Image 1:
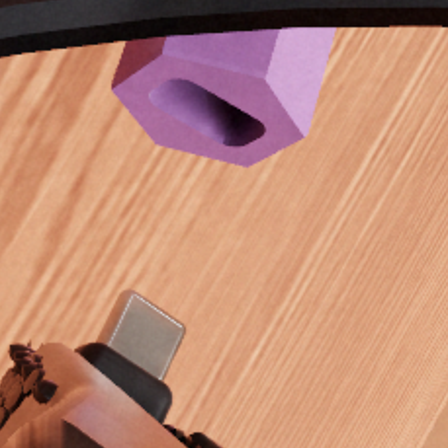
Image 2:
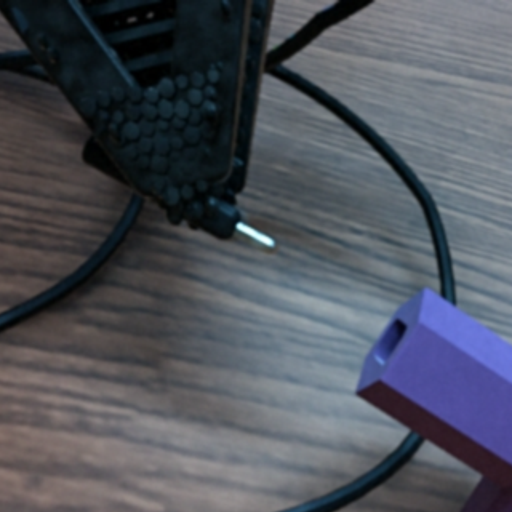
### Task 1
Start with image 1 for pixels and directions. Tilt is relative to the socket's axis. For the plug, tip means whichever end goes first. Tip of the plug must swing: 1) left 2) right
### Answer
1

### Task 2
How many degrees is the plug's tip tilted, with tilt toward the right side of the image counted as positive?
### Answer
8°

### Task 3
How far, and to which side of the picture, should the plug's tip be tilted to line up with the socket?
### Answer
8° to the left

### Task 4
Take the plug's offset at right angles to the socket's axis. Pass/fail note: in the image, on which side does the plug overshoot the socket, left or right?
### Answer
Right

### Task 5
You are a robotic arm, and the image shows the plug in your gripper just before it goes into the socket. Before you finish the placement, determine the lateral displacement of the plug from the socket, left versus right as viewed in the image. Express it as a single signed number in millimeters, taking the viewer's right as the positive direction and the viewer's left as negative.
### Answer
+0.8 mm

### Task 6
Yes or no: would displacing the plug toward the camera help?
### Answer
No
